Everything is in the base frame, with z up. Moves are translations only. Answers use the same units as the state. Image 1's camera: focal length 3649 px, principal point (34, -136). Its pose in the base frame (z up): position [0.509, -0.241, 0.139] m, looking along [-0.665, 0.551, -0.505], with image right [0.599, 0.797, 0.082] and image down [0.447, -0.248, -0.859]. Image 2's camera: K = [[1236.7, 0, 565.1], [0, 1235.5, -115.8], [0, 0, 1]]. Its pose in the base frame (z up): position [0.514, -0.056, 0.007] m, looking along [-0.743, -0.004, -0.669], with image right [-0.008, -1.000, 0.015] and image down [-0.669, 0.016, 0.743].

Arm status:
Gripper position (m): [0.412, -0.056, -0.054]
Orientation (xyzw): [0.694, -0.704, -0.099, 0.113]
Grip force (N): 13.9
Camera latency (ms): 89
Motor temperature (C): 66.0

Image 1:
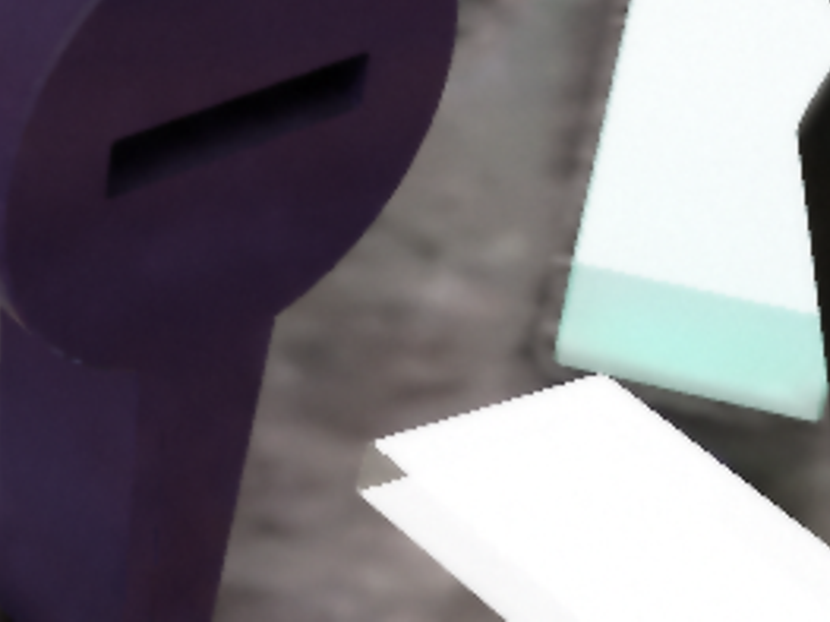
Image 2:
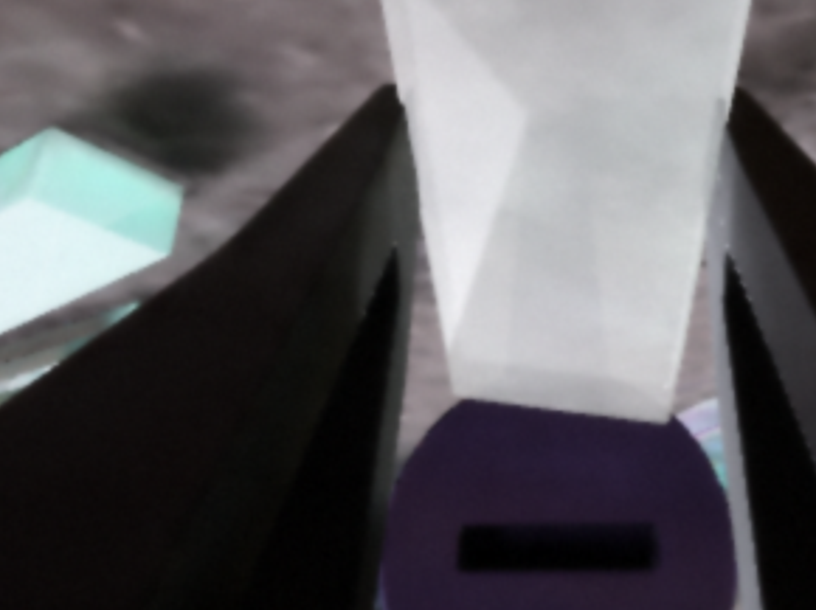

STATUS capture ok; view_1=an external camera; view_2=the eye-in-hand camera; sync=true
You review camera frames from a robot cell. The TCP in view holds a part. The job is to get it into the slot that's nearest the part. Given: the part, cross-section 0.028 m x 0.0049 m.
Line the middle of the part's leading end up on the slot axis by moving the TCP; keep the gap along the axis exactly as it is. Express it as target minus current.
[0.000, 0.000, 0.010]
